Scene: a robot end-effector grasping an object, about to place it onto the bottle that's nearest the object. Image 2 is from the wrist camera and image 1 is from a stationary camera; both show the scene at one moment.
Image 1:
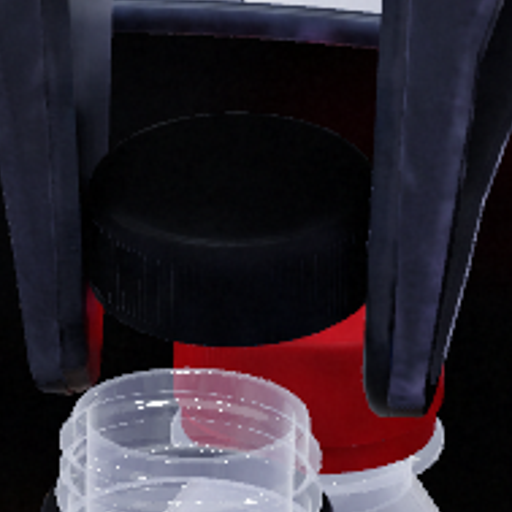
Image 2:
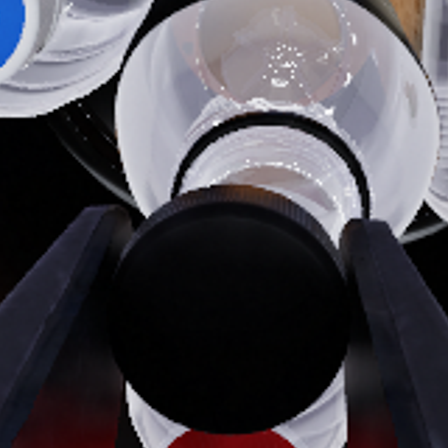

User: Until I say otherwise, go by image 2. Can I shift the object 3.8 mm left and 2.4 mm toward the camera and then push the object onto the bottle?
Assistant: Not yet. That move goes the wrong way. Tilt the object's rear end 8° away from the camera, pivoting on its leading end. Shift the object 3.8 mm right and 2.4 mm toward the camera. Then slide it straight on.
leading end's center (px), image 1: (234, 273)
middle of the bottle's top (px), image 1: (190, 413)
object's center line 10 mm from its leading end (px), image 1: (232, 188)
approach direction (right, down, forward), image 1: [-0.01, 0.93, 0.36]
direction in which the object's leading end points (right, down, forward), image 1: [0.03, 0.87, 0.49]
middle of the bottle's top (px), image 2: (267, 239)
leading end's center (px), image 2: (231, 297)
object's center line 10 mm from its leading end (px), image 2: (228, 322)
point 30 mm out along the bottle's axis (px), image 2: (258, 337)
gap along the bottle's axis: 15.2 mm
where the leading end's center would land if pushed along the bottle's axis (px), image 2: (238, 251)
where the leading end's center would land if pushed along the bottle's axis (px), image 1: (231, 407)

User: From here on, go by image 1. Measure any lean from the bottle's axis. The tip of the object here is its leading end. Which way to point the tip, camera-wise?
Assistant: Toward the camera.

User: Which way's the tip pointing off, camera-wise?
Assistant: Away from the camera.

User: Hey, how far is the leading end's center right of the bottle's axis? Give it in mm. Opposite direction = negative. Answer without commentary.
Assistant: 4.3

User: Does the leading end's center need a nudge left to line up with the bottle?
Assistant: yes
